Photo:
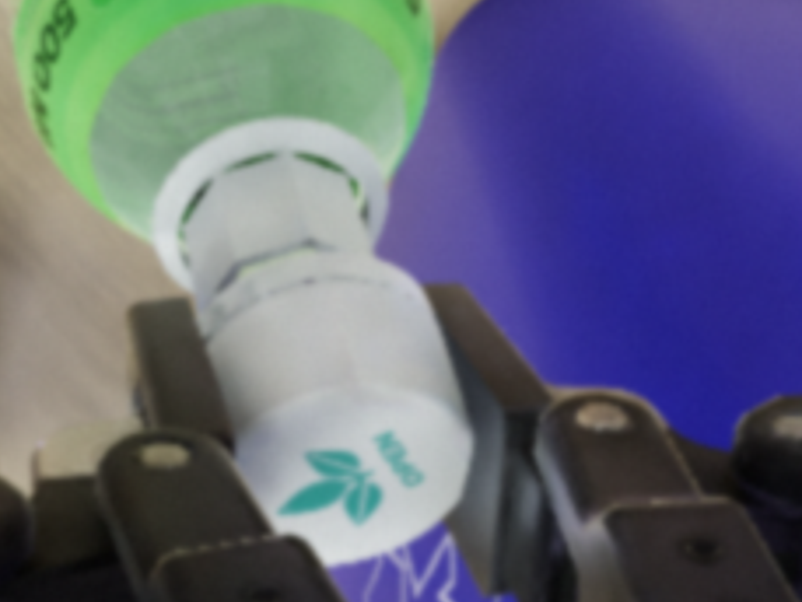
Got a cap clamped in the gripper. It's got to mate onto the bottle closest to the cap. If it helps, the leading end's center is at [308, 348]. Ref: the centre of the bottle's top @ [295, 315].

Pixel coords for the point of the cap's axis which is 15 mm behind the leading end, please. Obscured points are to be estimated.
[332, 445]

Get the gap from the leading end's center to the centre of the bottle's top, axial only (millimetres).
12

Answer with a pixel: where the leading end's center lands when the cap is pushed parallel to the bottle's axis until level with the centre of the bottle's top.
[290, 279]

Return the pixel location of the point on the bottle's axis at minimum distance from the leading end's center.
[313, 384]

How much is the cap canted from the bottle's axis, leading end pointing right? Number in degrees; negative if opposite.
0

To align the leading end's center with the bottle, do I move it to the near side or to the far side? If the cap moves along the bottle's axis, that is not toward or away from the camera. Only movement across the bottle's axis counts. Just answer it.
Far side

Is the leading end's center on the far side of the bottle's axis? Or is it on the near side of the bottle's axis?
Near side
